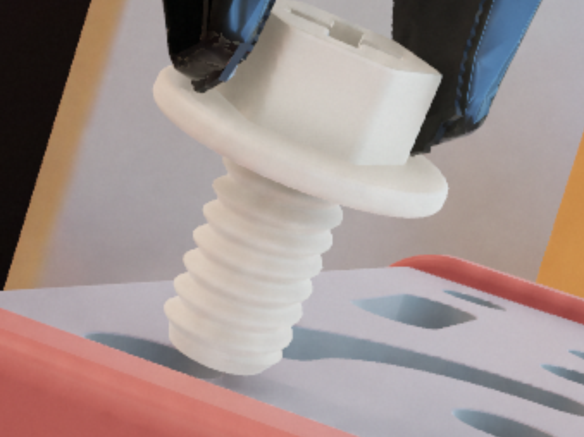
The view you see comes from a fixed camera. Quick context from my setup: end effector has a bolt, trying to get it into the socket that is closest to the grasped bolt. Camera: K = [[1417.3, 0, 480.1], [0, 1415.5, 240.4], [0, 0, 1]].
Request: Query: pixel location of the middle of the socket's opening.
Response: (154, 355)

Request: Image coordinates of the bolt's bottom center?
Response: (219, 349)

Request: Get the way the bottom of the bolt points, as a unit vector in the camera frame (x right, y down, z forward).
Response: [-0.40, 0.89, 0.24]

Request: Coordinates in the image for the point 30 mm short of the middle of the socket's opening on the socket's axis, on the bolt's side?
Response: (234, 96)

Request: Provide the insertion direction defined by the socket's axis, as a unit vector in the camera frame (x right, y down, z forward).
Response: [-0.31, 0.95, 0.06]

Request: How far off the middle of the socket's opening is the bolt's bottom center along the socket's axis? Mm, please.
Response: 2.6 mm

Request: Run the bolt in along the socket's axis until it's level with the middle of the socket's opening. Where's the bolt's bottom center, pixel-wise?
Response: (213, 371)

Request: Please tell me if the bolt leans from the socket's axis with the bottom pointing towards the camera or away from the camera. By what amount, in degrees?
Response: 11° away

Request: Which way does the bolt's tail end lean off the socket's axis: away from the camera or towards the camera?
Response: Towards

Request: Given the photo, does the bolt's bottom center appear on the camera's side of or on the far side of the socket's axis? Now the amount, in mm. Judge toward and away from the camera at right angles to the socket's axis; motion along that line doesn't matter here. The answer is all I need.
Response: 0.2 mm to the far side

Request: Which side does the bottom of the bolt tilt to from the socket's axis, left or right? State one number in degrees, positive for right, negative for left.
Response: -4

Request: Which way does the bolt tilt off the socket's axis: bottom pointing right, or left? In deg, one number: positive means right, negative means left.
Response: -4

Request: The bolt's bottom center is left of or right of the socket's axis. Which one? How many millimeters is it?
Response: 6.7 mm right

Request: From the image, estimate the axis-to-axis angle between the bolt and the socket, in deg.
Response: 12
